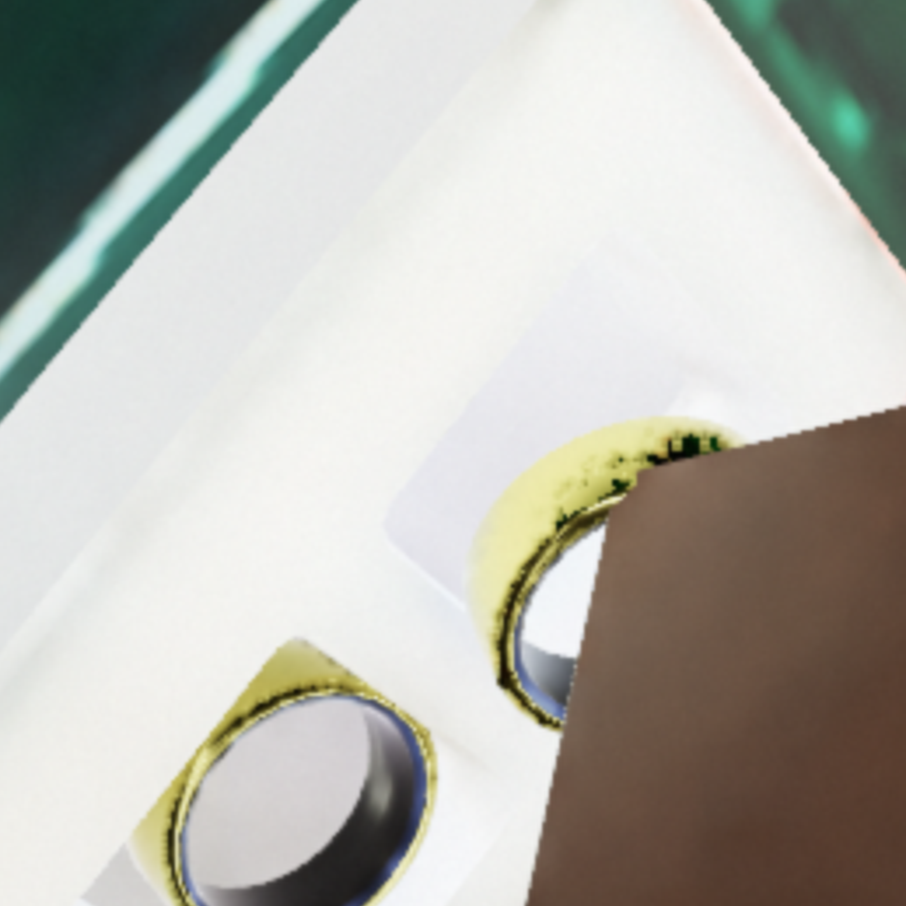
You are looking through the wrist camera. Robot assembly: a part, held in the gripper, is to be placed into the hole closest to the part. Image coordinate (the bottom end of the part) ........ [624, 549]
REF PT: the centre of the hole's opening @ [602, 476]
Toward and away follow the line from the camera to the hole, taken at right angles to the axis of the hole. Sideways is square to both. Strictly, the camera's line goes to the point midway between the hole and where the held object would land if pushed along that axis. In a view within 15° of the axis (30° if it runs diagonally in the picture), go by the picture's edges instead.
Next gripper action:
Swing the part's tail end 21° up in the image and 5° farther from the camera, pivoting on its leading end. Shift the part 3.8 mm up in the image and 2.7 mm farther from the camera. Then slide it straight in.
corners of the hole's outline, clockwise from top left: [617, 219], [799, 426], [590, 708], [373, 529]
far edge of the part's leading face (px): [730, 613]
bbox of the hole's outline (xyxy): [373, 219, 799, 708]
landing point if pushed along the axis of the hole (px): [552, 507]
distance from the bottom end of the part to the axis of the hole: 4.6 mm
